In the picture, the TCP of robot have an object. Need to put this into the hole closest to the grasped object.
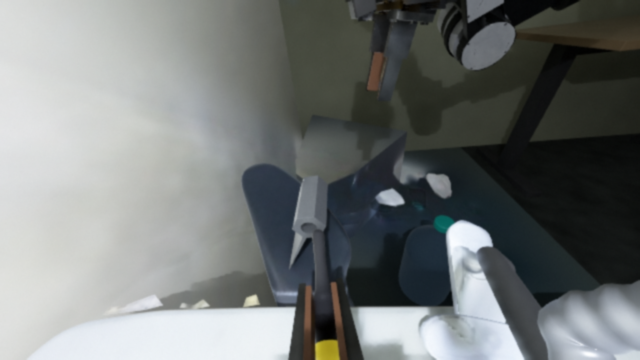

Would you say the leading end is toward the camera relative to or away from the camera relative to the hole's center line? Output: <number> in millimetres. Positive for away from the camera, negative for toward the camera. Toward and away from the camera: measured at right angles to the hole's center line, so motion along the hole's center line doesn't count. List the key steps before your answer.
Leading end at [317, 231], hole at [309, 228]
Gap along the axis ≈ 4.3 mm
Pushed straight in, it lands at [318, 226]
Its miss has a component of 2.4 px toward the camera
Scale that way ≈ 0.84 px/mm
Offset = 2.4 / 0.84 = 2.9 mm
Answer: -2.9
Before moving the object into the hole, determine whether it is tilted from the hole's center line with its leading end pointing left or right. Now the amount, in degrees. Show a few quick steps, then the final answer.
Leading end at [317, 231]
50 mm back along its center line: [323, 301]
If it were straight, that would be at [312, 301]
The difference has a component of 10.9 px right
At about 1.75 px/mm, that's 10.9 / 1.75 = 6.2 mm
Its rear end leans asin(6.2 / 50) = 7° that way, so its leading end points left
Answer: 7° left
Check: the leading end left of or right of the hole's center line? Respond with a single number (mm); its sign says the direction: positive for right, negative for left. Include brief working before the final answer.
Leading end at [317, 231], hole at [309, 228]
Gap along the axis ≈ 4.3 mm
Pushed straight in, it lands at [318, 226]
Its miss has a component of 9.0 px right
Scale that way ≈ 1.29 px/mm
Offset = 9.0 / 1.29 = 7.0 mm
Answer: +7.0
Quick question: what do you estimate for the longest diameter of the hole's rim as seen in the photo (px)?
17
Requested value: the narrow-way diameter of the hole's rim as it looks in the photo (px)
11
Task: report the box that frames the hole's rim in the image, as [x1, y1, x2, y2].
[300, 222, 317, 233]
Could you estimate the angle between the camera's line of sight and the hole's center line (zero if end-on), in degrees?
51
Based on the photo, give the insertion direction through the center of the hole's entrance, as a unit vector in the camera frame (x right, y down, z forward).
[0.05, -0.61, 0.79]
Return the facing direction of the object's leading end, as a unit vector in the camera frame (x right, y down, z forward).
[-0.07, -0.62, 0.78]
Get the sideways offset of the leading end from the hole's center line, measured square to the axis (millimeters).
7.6
